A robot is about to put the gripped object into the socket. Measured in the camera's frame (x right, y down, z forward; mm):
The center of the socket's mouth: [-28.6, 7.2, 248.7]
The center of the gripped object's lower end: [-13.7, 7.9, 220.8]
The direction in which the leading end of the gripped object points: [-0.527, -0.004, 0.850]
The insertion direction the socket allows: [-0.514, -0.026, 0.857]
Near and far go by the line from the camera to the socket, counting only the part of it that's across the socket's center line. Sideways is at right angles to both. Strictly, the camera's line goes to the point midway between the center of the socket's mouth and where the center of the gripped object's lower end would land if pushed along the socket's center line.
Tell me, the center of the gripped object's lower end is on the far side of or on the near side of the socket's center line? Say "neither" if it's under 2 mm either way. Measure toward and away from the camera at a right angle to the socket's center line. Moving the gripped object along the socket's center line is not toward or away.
neither
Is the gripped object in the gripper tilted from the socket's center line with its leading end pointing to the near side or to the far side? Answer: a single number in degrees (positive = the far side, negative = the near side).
-1
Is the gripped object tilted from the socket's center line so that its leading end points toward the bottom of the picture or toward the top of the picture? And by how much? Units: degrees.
Down, 1°
